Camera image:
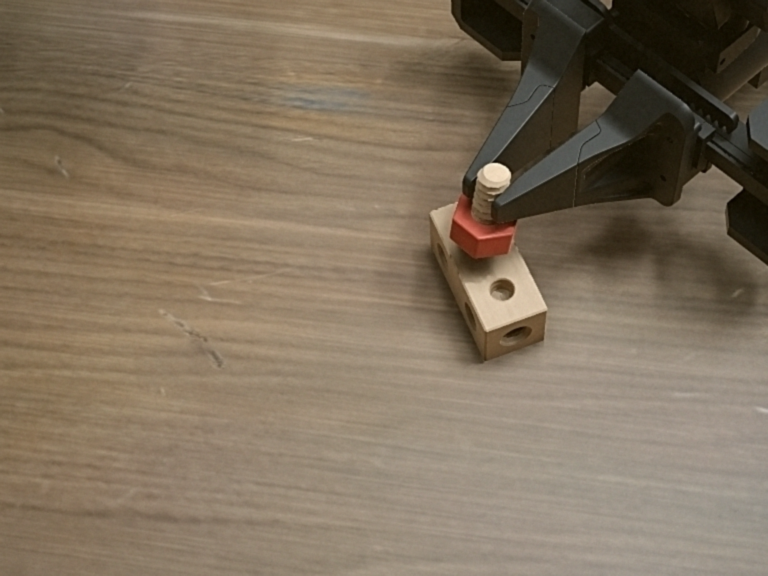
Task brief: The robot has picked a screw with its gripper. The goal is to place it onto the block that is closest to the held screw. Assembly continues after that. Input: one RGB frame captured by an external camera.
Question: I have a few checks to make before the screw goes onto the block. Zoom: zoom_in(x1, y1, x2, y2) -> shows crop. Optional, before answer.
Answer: zoom_in(290, 100, 570, 380)
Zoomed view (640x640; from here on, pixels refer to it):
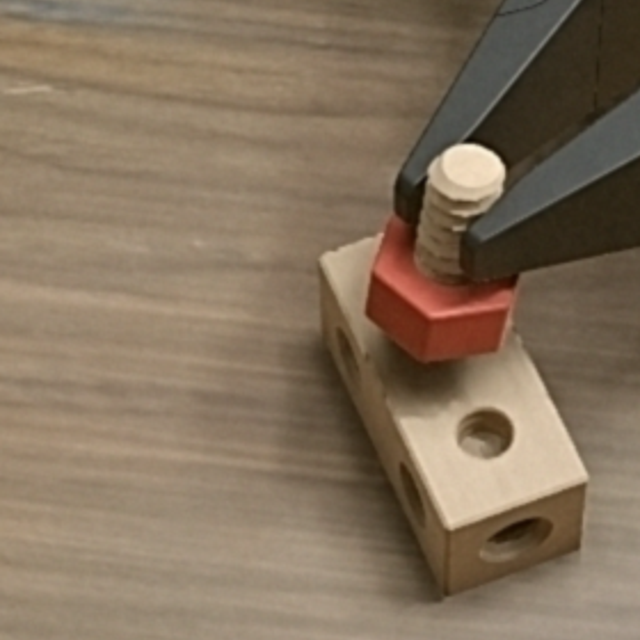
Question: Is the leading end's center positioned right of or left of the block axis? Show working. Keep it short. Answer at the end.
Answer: Leading end at [440, 306], block at [451, 363]
Gap along the axis ≈ 12.8 mm
Pushed straight on, it lands at [440, 344]
Its miss has a component of 11.3 px left
Scale that way ≈ 5.78 px/mm
Offset = 11.3 / 5.78 = 2.0 mm
Final answer: left
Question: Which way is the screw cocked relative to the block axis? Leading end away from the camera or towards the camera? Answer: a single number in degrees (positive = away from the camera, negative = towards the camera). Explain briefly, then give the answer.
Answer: If it were straight, the screw would be seen about 31° from end-on
It's seen about 41° from end-on
Its back end leans 41 - 31 = 10° away from the camera, so its leading end points towards the camera
Final answer: -10
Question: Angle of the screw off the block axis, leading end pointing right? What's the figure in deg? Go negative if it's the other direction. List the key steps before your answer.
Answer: Leading end at [440, 306]
30 mm back along its center line: [463, 186]
If it were straight, that would be at [442, 210]
The difference has a component of 21.5 px right
At about 6.13 px/mm, that's 21.5 / 6.13 = 3.5 mm
Its back end leans asin(3.5 / 30) = 7° that way, so its leading end points left
Final answer: -7
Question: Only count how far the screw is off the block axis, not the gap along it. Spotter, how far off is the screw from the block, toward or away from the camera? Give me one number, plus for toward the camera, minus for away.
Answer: -3.8 mm
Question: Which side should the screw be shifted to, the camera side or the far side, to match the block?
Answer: The camera side, 3.8 mm.
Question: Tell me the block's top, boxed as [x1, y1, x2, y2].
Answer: [315, 204, 591, 530]
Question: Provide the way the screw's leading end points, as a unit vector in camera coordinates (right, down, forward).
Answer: [-0.08, 0.62, 0.78]
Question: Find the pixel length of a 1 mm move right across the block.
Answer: 5.8
